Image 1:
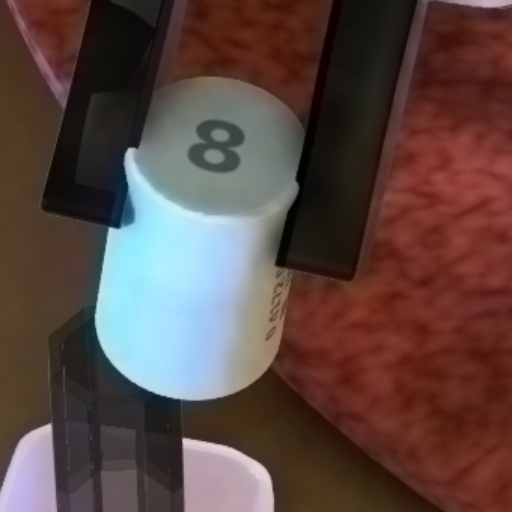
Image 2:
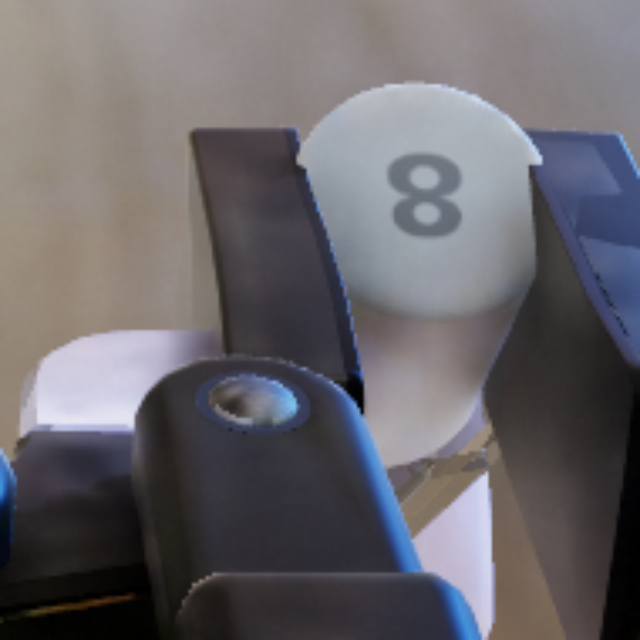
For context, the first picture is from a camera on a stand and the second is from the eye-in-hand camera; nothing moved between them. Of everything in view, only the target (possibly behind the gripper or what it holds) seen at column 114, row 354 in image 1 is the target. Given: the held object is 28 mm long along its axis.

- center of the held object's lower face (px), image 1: (188, 325)
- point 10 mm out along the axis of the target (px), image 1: (111, 285)
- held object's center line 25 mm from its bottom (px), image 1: (214, 162)
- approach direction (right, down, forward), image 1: [0.05, 0.66, 0.75]
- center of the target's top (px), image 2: (436, 394)
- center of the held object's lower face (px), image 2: (364, 355)
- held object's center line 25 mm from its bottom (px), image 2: (419, 212)
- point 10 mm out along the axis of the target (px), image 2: (476, 352)
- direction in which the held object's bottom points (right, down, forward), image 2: [-0.01, 0.45, 0.89]
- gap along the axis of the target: 6 mm
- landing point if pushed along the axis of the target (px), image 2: (342, 382)
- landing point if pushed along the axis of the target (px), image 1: (189, 369)

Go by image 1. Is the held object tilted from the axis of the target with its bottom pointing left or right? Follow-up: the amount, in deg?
left, 6.2 degrees

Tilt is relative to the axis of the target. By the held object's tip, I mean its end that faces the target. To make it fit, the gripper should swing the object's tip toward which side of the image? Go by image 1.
Right

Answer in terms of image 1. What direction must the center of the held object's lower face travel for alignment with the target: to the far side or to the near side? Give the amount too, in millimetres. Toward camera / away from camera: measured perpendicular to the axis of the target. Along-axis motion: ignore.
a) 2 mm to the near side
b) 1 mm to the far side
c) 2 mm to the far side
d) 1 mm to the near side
c

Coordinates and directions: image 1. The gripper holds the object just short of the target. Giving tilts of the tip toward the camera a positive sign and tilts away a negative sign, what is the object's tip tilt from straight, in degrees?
-4.6°

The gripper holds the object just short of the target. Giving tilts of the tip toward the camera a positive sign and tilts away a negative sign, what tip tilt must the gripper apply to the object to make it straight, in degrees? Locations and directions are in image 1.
+4.6°
